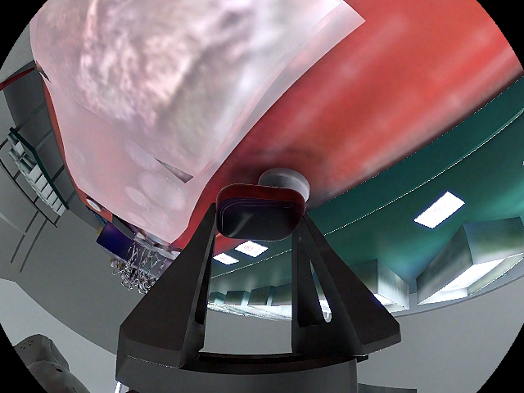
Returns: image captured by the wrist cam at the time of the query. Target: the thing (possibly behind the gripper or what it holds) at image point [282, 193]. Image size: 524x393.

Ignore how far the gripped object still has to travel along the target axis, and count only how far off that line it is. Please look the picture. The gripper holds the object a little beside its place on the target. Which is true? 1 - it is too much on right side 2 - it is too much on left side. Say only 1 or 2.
2

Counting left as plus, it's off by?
11.1 mm

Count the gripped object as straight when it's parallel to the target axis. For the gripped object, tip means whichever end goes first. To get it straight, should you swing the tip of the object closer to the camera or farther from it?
closer

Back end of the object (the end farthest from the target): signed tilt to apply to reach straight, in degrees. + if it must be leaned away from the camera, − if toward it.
3°

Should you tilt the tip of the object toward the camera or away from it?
toward

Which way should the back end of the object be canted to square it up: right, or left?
It should be canted left.

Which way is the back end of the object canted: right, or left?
It's canted right.

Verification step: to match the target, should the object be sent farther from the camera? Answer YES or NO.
NO

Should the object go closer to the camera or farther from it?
Closer
